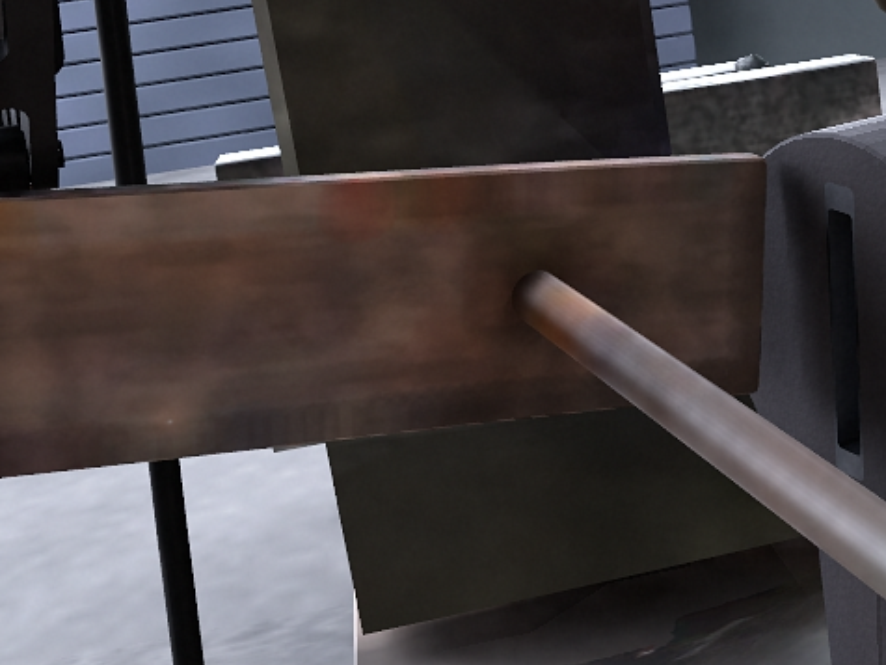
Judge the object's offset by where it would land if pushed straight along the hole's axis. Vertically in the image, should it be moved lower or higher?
Lower

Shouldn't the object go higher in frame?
No

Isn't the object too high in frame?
Yes

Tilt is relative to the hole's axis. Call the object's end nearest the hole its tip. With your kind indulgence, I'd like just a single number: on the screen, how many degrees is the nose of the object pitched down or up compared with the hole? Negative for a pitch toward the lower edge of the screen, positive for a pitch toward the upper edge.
-10°

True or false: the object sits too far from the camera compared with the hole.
True

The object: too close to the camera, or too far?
Too far

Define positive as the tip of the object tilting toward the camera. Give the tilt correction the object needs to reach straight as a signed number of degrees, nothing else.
-7

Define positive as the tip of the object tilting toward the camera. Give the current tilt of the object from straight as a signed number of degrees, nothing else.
7
